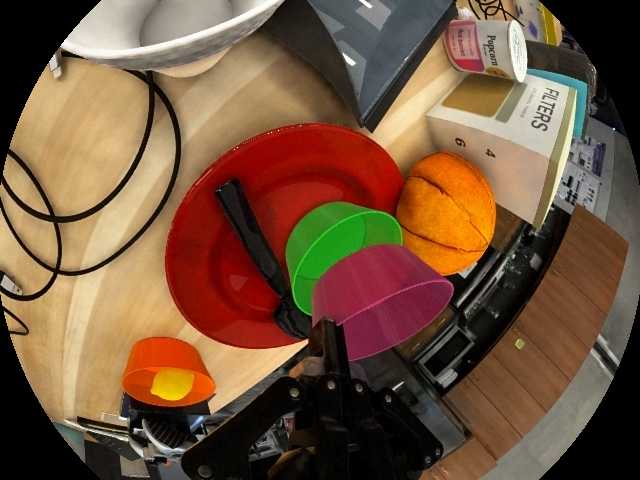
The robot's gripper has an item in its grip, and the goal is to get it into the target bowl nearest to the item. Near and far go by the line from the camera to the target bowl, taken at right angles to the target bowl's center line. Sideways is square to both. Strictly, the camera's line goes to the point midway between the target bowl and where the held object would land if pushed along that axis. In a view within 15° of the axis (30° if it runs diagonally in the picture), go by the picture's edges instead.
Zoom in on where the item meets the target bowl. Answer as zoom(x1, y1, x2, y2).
zoom(260, 140, 450, 330)
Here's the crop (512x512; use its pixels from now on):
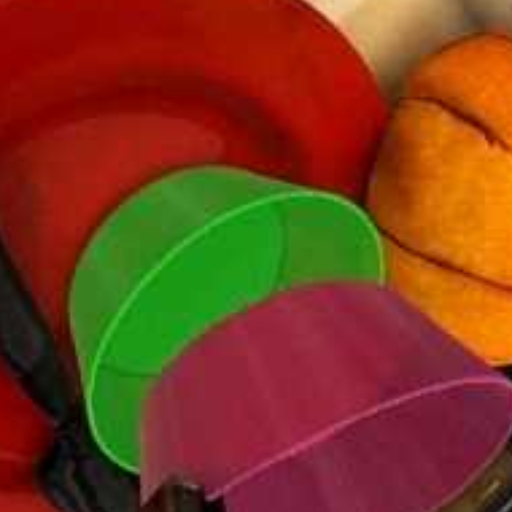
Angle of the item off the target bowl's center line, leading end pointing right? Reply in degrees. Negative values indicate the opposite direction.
14
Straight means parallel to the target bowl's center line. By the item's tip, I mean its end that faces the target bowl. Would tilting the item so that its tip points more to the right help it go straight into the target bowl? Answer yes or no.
no
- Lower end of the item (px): (281, 385)
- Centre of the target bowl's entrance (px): (252, 353)
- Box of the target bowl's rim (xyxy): [93, 197, 378, 473]
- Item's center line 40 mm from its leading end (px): (333, 489)
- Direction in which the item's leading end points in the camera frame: [-0.27, -0.65, 0.71]
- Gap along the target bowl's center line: 15.8 mm
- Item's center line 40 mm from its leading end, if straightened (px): (360, 469)
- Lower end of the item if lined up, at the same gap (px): (280, 382)
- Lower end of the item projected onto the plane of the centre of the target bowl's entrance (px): (254, 356)
